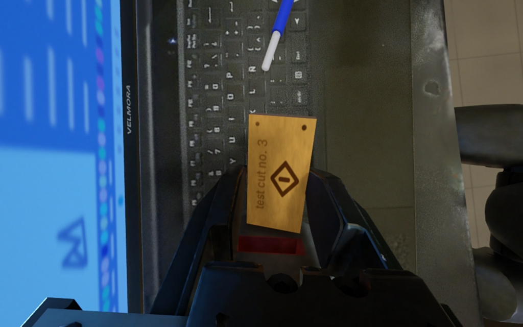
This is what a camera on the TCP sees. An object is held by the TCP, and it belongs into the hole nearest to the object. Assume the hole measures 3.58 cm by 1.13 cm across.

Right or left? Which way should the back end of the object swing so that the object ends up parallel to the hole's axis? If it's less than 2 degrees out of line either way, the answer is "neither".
neither

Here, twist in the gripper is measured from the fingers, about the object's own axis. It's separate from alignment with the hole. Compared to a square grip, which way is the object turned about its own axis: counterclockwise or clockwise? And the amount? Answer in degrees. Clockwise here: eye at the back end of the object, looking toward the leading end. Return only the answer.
11 degrees clockwise

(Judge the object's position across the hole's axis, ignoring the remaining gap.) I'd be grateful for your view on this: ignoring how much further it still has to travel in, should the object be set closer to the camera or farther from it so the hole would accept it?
closer

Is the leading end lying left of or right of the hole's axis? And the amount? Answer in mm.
2 mm right

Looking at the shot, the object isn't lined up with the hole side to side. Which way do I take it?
Left

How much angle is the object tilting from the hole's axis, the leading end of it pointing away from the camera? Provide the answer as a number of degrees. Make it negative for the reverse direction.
1

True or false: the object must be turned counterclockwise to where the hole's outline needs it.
True

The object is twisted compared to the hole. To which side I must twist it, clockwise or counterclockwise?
Counterclockwise

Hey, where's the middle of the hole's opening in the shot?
(268, 244)

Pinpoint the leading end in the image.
(273, 223)

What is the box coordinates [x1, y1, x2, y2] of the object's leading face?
[246, 215, 300, 233]

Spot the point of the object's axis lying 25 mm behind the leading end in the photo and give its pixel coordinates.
(276, 189)

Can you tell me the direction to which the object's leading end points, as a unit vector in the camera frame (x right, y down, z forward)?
[-0.04, 0.93, 0.37]

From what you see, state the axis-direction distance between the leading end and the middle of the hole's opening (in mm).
3

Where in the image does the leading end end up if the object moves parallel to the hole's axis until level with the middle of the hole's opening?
(273, 227)

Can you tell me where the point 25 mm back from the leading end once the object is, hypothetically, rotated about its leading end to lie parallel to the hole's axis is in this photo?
(277, 189)
